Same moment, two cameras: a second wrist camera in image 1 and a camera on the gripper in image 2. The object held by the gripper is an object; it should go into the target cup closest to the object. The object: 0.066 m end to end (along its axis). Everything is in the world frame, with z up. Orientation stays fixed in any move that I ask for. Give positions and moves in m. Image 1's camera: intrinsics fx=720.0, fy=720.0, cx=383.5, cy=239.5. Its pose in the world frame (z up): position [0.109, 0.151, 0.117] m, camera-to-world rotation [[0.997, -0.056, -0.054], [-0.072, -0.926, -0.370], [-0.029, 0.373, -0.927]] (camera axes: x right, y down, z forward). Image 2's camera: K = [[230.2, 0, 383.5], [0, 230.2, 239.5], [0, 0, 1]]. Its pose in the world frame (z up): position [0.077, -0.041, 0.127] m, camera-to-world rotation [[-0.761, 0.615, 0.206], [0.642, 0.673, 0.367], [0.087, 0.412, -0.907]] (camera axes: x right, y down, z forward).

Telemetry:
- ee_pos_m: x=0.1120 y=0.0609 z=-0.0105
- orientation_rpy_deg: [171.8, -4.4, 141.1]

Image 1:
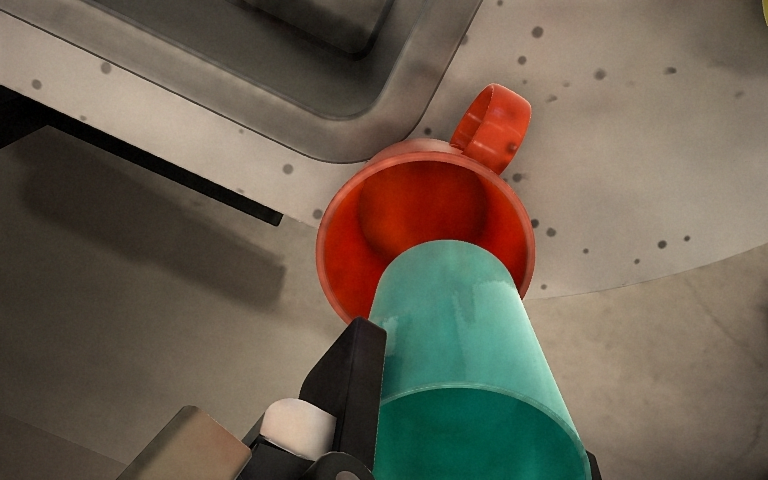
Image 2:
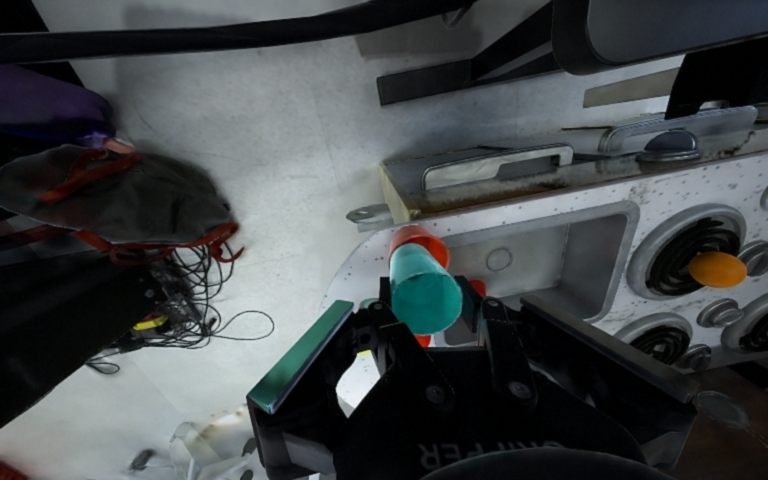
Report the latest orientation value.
[171.8, -4.4, 141.1]
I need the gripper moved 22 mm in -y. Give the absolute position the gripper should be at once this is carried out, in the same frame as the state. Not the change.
x=0.1120 y=0.0389 z=-0.0105
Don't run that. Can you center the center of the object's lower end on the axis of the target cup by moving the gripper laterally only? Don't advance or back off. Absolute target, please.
x=0.1072 y=0.0707 z=-0.0105
